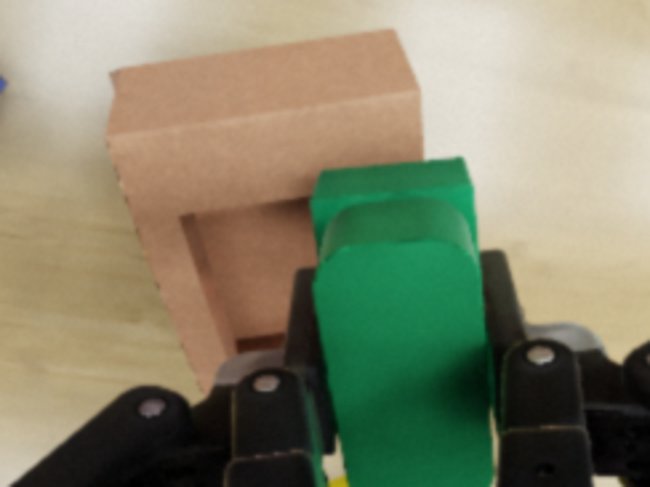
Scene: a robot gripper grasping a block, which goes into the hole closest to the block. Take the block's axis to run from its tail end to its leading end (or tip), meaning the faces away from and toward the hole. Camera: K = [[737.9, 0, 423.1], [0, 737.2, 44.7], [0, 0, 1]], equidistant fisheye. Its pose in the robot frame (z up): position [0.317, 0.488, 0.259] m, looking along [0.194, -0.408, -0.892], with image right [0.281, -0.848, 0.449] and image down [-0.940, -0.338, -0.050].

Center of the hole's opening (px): [275, 302]
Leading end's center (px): [406, 295]
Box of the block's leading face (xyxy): [318, 156, 484, 412]
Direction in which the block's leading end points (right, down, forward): [-0.04, -0.13, 0.99]
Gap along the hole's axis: 15 mm
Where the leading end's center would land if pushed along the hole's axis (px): [392, 249]

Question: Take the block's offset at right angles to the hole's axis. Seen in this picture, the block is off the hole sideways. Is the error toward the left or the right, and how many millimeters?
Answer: Toward the right, 30 mm

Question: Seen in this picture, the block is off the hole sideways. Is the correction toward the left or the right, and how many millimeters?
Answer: Toward the left, 30 mm

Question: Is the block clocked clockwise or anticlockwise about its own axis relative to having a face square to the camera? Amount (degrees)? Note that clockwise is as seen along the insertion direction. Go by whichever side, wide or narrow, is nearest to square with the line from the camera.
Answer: 4° anticlockwise

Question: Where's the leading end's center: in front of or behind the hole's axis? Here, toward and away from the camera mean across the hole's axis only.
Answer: In front

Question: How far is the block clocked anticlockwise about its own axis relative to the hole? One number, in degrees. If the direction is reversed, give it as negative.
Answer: 0

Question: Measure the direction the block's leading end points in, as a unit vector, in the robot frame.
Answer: [0.31, -0.33, -0.89]

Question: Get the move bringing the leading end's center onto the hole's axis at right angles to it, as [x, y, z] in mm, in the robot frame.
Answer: [-21.9, 19.6, -14.0]

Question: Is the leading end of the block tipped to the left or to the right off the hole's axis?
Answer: Right

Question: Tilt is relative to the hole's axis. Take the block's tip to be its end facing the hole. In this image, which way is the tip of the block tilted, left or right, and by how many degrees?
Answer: Right, 9 degrees

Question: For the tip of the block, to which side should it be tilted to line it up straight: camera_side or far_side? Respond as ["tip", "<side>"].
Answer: ["tip", "camera_side"]

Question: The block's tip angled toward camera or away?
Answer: away
